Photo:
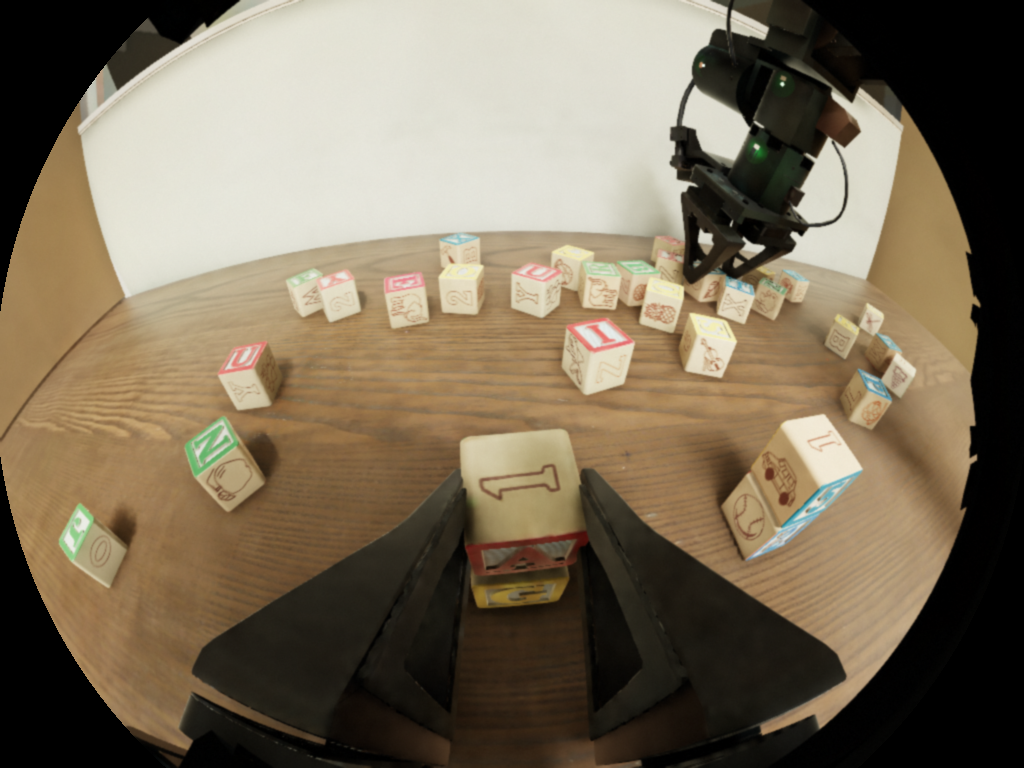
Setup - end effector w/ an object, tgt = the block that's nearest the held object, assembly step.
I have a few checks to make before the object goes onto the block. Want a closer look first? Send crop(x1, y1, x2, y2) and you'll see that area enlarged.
crop(420, 450, 620, 650)
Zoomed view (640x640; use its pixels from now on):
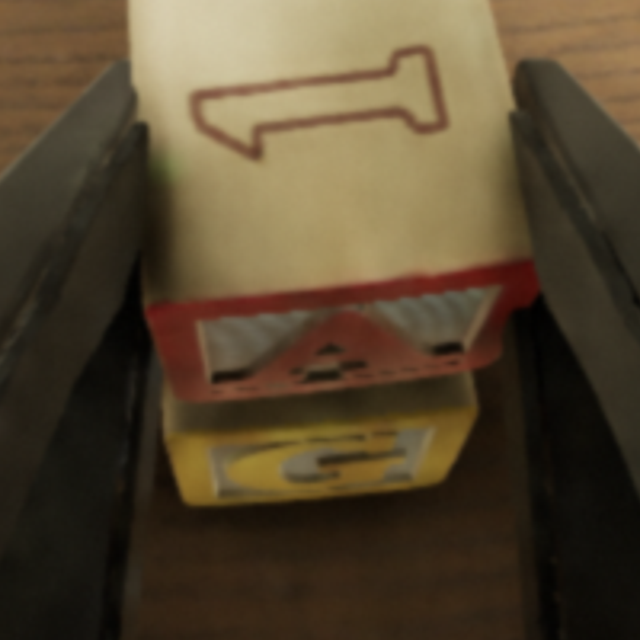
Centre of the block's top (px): (308, 285)
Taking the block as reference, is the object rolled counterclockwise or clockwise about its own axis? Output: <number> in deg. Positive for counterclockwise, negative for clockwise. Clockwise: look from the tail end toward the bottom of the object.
1
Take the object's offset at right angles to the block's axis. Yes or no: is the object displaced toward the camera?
No
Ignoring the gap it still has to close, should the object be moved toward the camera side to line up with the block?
Yes
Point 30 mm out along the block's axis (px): (318, 128)
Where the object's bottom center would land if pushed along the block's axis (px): (314, 262)
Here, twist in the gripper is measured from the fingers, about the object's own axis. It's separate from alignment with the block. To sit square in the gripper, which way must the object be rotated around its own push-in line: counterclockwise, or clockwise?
It must be rotated clockwise, by 8 degrees.
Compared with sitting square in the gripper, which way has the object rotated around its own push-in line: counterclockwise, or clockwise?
It has rotated counterclockwise, by 8 degrees.
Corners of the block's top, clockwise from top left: (157, 164), (427, 144), (478, 410), (168, 438)
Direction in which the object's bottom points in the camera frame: [-0.02, 0.70, 0.71]
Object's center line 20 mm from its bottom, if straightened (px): (322, 140)
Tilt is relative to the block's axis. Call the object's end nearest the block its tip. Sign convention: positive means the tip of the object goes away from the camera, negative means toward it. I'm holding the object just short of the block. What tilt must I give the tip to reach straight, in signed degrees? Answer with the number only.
-5
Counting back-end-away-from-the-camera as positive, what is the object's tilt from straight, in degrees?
-5 degrees
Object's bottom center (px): (315, 244)
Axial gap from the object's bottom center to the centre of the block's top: 4.0 mm
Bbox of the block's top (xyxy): [157, 144, 478, 438]
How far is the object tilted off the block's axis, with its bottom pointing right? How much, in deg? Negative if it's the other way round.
0
